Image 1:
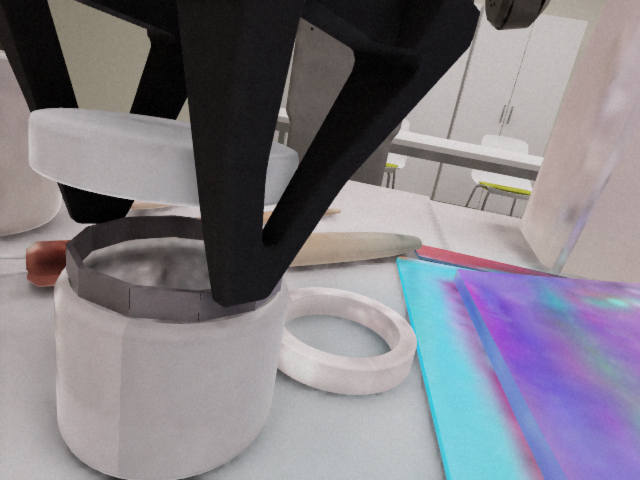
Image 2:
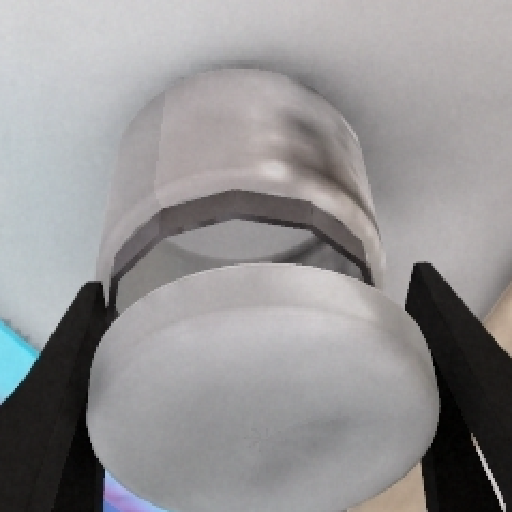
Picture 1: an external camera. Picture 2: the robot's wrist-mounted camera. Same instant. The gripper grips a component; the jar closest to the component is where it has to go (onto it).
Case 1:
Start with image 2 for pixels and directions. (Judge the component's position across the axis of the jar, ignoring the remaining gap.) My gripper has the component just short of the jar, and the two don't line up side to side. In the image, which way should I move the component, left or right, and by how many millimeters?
Left, 3.0 mm
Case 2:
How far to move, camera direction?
2.4 mm away from the camera.
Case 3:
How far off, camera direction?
2.4 mm too close to the camera.
